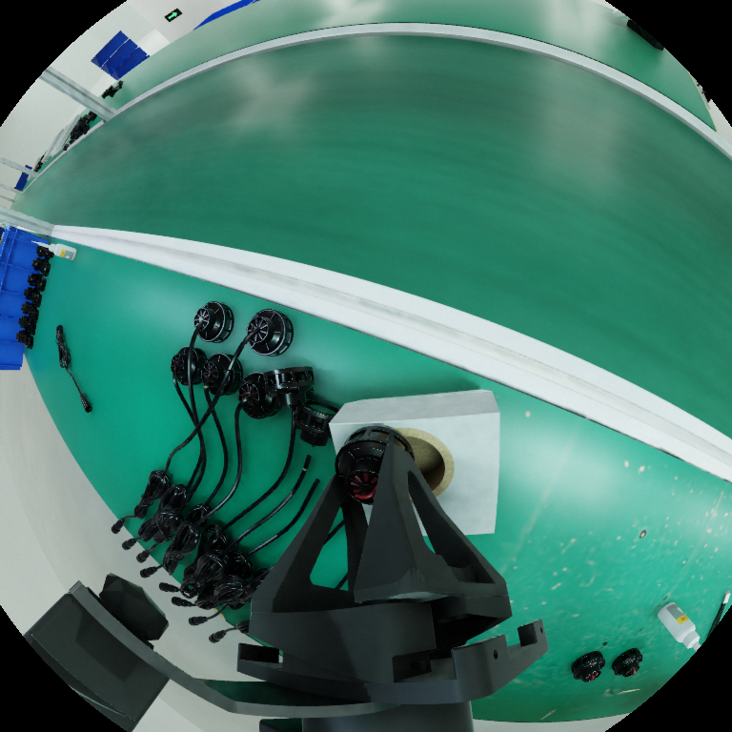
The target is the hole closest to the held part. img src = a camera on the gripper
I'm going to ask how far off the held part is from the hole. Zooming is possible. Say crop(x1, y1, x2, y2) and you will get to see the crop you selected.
crop(270, 310, 520, 560)
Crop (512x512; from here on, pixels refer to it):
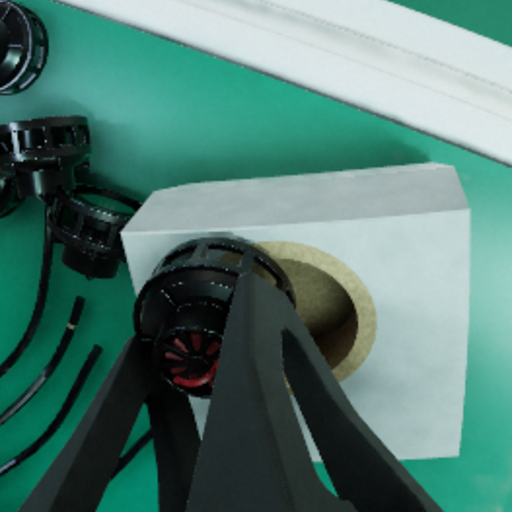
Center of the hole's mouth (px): (281, 324)
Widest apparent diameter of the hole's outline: 152 px
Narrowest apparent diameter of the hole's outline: 122 px
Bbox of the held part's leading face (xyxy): [151, 236, 296, 357]
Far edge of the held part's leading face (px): (206, 354)
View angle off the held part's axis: 37°
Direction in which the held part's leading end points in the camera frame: [0.24, -0.30, 0.92]
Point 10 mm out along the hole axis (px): (275, 346)
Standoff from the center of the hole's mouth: 2.6 mm
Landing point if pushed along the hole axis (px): (224, 295)
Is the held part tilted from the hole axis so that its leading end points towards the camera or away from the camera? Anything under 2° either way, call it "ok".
ok
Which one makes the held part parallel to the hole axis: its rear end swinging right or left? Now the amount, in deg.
Left, 1°
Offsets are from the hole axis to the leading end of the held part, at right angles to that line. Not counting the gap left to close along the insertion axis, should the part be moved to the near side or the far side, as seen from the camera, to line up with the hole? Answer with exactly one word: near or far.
far
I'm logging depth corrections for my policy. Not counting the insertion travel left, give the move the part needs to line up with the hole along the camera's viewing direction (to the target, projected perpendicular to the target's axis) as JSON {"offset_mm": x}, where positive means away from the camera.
{"offset_mm": 3.5}
